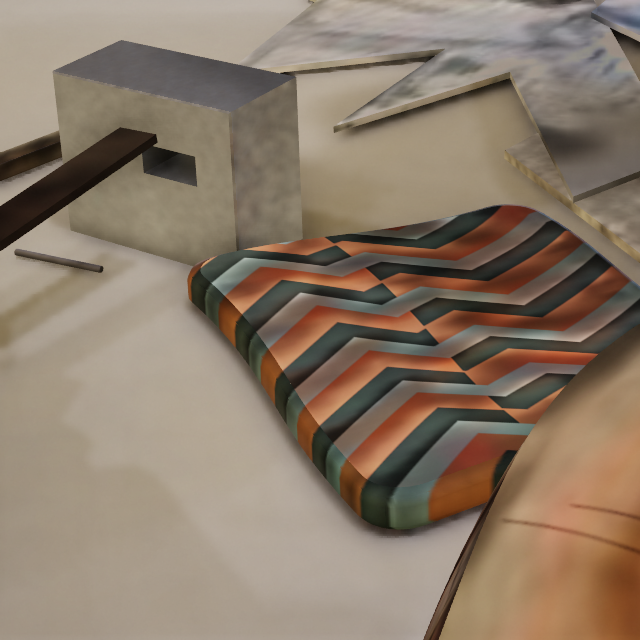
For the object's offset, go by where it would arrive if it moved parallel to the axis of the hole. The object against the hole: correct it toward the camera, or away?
away
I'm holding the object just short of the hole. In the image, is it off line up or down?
up
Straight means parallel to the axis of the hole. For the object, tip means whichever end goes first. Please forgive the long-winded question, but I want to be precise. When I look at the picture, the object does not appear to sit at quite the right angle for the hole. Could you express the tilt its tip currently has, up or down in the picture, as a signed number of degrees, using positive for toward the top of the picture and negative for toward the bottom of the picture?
+5°
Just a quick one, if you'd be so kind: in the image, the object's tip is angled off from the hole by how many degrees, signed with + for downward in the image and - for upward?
-5°
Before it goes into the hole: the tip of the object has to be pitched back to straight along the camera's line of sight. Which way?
Away from the lens
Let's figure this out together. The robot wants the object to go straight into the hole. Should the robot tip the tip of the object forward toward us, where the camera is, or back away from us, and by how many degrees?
Back away from us, 4 degrees.
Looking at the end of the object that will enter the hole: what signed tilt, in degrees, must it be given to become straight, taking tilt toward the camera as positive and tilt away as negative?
-4°
